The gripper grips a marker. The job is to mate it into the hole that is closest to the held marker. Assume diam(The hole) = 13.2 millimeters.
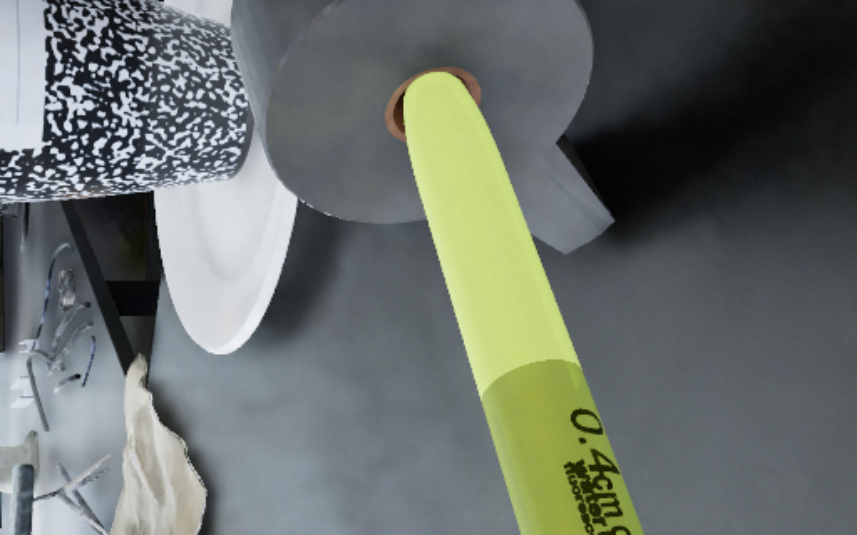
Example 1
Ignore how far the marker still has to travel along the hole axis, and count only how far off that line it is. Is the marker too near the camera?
Yes

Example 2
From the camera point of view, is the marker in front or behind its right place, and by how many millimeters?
In front, 8.0 mm

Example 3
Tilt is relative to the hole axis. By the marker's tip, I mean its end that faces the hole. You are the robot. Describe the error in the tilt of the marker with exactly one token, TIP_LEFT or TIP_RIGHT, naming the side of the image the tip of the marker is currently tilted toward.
TIP_RIGHT
